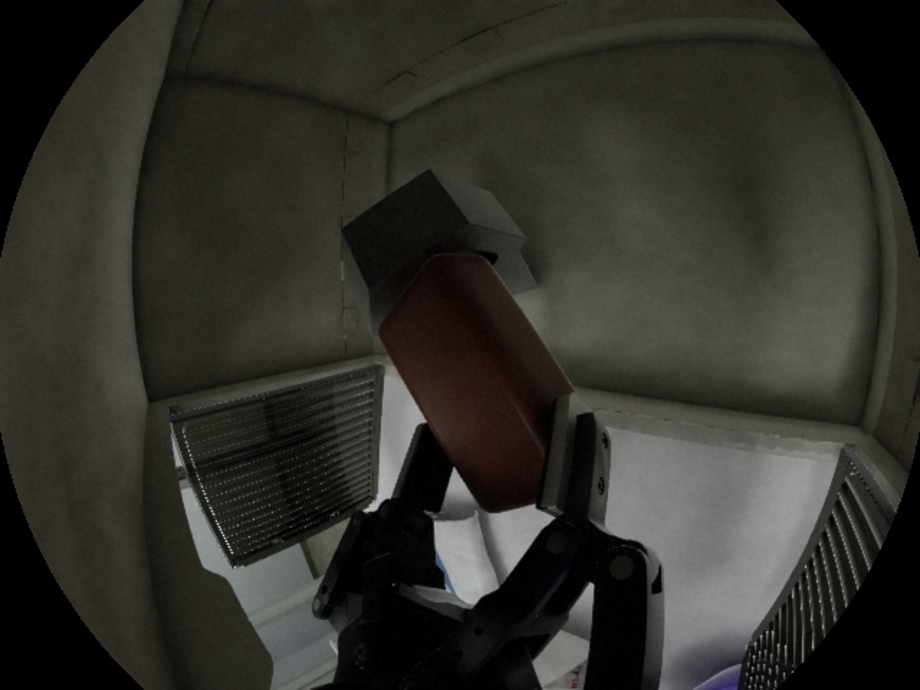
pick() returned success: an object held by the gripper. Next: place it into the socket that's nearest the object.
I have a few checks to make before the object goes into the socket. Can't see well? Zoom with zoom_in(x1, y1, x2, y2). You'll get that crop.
zoom_in(180, 140, 650, 610)
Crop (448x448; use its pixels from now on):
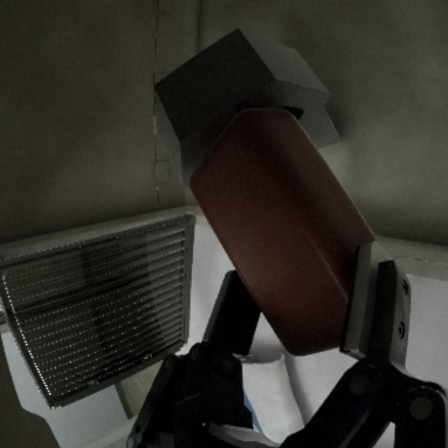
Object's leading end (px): (232, 142)
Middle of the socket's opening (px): (254, 141)
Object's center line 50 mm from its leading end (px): (290, 235)
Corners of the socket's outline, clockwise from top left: (266, 102), (309, 109), (247, 169), (201, 174)
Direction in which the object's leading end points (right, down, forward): [-0.52, -0.83, 0.20]
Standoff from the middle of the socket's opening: 2.8 mm
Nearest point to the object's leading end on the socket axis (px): (257, 145)
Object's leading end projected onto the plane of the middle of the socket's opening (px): (230, 137)
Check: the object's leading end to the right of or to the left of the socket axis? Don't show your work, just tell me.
Left
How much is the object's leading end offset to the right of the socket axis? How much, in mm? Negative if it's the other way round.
-9.5
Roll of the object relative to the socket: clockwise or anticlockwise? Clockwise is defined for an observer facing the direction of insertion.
Anticlockwise
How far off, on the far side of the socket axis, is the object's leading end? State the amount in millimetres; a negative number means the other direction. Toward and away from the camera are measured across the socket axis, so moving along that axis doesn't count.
-19.1
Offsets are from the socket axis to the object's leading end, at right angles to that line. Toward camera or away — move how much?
19.1 mm away from the camera.
